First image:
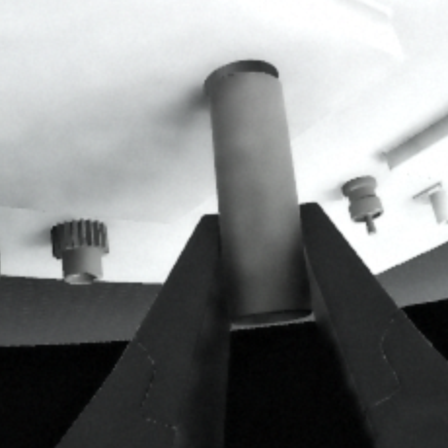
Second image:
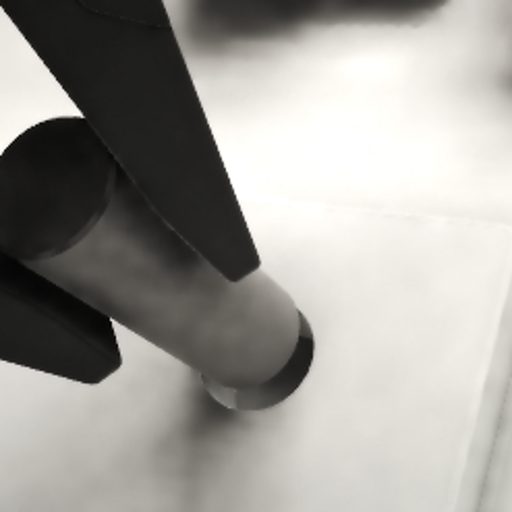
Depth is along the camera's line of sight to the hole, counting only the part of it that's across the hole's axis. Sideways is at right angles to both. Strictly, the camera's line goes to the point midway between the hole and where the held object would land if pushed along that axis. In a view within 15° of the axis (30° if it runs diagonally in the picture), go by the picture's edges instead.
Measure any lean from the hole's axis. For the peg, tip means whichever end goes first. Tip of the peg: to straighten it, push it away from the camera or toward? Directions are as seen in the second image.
Toward
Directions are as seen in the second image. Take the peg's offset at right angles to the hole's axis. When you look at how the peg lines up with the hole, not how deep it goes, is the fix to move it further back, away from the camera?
No
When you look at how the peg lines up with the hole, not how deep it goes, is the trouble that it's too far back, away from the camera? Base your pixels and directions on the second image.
Yes
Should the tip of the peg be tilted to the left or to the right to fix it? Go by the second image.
The tip should be tilted to the left.
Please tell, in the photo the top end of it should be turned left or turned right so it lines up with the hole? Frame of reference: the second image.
right
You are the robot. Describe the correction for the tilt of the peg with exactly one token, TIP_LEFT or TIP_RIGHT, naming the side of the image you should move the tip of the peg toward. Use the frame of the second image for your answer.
TIP_LEFT
